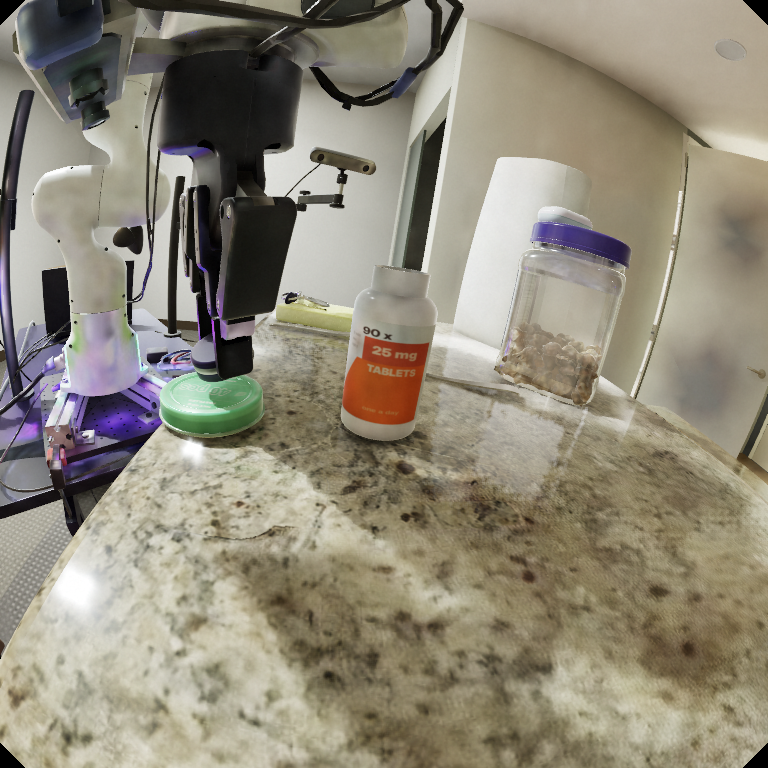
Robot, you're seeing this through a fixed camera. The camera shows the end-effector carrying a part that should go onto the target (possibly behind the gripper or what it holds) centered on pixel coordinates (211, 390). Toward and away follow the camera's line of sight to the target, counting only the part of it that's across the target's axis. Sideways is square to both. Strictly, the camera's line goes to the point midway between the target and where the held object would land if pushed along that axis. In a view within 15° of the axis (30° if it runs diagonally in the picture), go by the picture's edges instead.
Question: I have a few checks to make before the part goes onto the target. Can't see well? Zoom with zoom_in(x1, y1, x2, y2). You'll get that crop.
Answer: zoom_in(90, 280, 310, 500)
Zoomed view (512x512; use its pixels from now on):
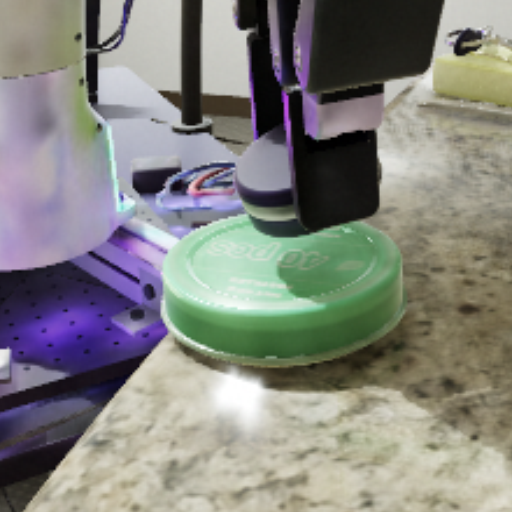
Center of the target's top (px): (281, 257)
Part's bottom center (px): (315, 192)
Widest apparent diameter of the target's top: 240 px
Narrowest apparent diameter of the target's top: 105 px
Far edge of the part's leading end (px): (309, 157)
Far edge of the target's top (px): (282, 211)
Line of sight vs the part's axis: 60°
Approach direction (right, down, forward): [-0.15, 0.92, 0.37]
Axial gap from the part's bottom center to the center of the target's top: 0.018 m
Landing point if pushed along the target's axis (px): (316, 252)
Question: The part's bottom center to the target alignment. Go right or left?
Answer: Left
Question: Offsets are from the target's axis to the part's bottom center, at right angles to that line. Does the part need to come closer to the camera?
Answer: Yes.
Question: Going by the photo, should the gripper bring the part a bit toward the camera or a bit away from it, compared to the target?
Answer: A bit toward the camera, 3 mm.
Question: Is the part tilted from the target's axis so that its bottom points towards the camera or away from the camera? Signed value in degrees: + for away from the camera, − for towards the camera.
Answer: 12
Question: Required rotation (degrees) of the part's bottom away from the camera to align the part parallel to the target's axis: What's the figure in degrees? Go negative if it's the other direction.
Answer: -12
